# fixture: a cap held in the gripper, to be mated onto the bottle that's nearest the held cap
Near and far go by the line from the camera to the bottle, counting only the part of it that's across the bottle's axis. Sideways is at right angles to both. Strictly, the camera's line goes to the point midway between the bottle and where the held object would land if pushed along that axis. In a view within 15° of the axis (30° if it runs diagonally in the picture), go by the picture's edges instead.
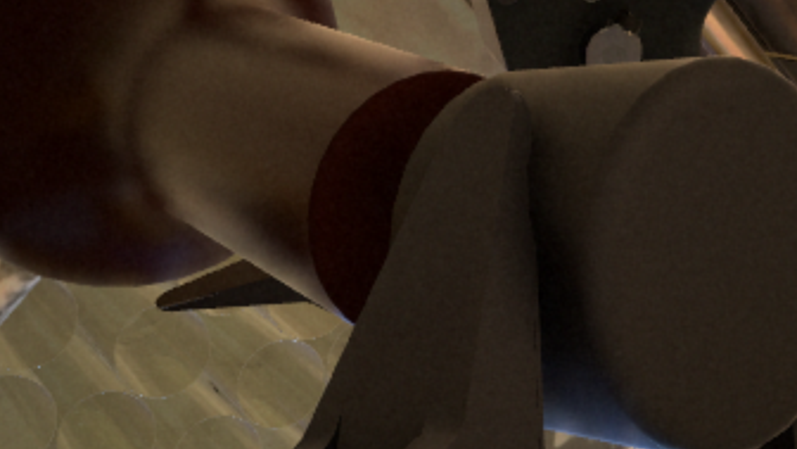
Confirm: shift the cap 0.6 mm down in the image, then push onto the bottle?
Not yet. Tilt the cap's tail end 13° down in the image and 6° toward the camera, pivoting on its leading end. Then make that move, and guide it straight on.
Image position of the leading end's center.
(532, 245)
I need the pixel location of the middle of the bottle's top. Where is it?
(445, 213)
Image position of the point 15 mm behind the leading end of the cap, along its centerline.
(655, 253)
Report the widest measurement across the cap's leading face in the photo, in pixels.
350
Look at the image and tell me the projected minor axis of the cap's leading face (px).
262
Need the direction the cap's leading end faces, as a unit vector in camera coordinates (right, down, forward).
[-0.66, -0.04, 0.75]
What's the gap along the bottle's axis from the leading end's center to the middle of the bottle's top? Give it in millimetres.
16.6 mm
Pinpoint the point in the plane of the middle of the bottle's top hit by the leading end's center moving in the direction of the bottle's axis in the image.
(447, 207)
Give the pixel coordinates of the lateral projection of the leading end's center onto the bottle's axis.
(530, 251)
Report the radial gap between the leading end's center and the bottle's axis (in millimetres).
0.6
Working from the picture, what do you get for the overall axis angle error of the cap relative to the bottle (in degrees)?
14
